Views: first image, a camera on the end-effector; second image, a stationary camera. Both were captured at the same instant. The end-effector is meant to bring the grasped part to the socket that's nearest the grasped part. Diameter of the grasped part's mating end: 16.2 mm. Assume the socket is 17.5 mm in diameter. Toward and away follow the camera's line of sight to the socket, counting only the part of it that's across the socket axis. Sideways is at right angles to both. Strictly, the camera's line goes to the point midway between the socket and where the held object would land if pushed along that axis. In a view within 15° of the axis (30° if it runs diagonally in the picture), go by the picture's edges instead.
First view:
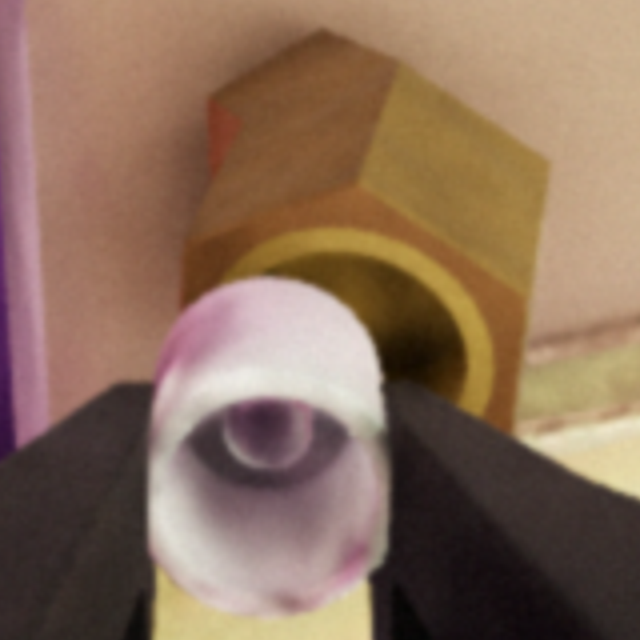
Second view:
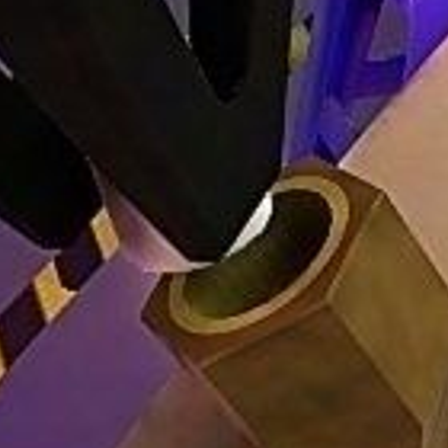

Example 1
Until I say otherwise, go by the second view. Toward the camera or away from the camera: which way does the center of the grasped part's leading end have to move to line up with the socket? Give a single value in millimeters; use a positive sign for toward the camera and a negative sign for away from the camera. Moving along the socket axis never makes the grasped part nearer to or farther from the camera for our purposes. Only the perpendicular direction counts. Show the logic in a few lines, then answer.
The second view: leading end at (197, 227), socket at (256, 252)
The first view: leading end at (267, 381), socket at (346, 356)
Let g be the gap along the axis, d the offset away from the second view's camera, and s the offset to the right in the second view
s ≈ -3.2 mm
In the second view it looks 5.7 mm out along the axis: 0.85 g + 0.52 d + 0.01 s = 5.7
In the first view it looks -4.8 mm across the axis (right is positive): -0.88 d + 0.47 s = -4.8
Solving: g = 4.5 mm, d = 3.7 mm
So: 3.7
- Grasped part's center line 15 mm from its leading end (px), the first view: (268, 480)
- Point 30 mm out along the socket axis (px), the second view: (88, 28)
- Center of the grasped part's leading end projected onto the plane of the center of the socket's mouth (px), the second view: (219, 256)
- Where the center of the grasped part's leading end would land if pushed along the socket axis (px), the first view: (280, 346)
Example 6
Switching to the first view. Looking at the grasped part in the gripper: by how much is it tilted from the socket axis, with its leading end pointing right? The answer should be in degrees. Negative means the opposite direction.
-9
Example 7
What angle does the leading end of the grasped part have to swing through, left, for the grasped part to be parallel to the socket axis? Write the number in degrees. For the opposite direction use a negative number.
-9
